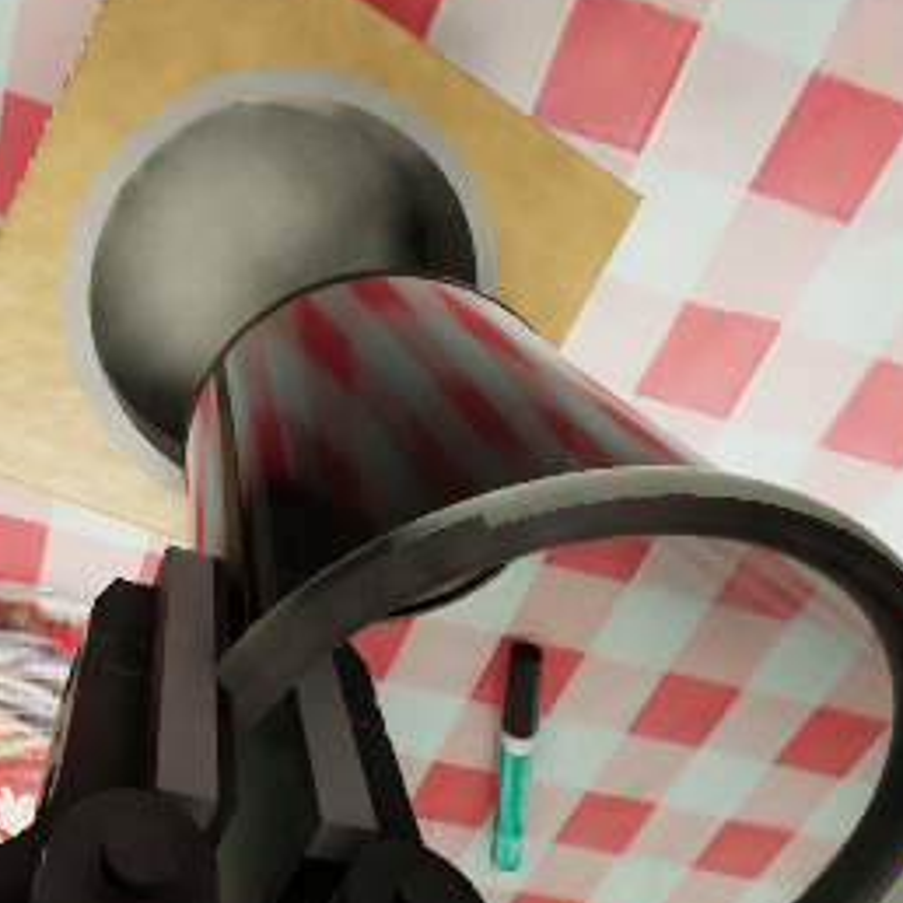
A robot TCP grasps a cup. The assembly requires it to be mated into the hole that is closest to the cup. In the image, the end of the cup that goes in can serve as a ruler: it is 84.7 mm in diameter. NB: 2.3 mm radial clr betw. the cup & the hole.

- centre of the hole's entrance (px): (295, 306)
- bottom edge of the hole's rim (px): (294, 494)
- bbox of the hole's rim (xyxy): [89, 94, 477, 494]
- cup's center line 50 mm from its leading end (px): (445, 595)
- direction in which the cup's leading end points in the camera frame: [-0.10, -0.39, 0.92]
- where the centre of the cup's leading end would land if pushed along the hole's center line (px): (351, 432)
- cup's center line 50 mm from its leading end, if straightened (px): (501, 559)

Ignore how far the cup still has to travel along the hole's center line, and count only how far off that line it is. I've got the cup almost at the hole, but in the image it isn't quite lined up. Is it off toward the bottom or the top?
bottom

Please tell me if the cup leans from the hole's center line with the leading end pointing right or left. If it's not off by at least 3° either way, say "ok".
right

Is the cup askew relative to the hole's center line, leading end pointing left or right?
right

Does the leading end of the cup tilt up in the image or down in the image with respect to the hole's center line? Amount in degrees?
up, 7°

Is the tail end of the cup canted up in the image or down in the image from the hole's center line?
down

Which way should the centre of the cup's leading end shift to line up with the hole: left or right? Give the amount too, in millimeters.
left, 14.0 mm
